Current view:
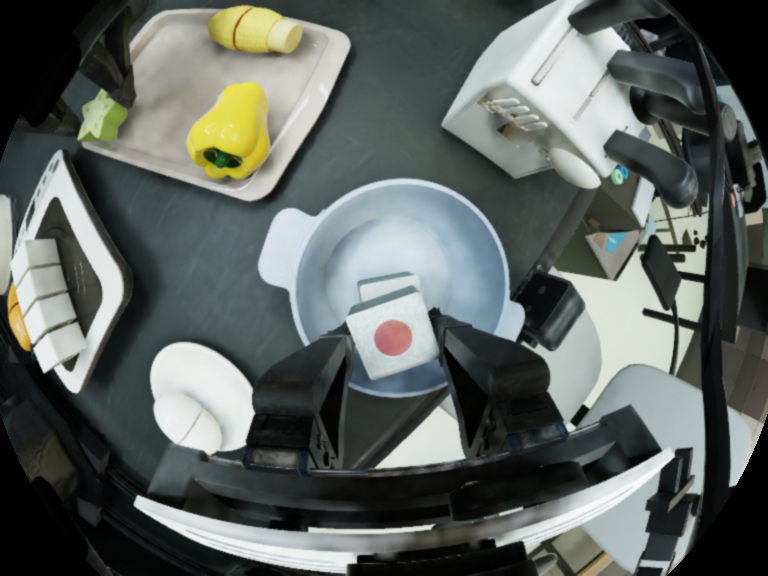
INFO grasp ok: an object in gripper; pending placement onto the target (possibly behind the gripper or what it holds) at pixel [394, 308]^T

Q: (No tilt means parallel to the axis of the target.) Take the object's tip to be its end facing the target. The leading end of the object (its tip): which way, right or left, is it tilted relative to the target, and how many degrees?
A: Right, 9°
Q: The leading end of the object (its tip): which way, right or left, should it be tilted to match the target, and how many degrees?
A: Left, 9°
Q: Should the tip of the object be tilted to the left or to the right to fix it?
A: The tip should be tilted to the left.
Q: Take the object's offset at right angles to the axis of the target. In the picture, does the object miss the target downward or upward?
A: It misses downward in the picture.
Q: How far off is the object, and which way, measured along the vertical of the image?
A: 5.4 mm toward the bottom
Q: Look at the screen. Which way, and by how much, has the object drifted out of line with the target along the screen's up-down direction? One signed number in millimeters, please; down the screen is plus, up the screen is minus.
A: +5.4 mm
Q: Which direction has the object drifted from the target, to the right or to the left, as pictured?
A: It has drifted to the left.
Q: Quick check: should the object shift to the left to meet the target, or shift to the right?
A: It should shift to the right.
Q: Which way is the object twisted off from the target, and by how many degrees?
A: Counterclockwise, 10°
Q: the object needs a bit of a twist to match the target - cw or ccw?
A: cw
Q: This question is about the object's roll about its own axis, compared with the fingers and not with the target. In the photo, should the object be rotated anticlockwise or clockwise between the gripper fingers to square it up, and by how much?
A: It should be rotated 16° clockwise between the fingers.
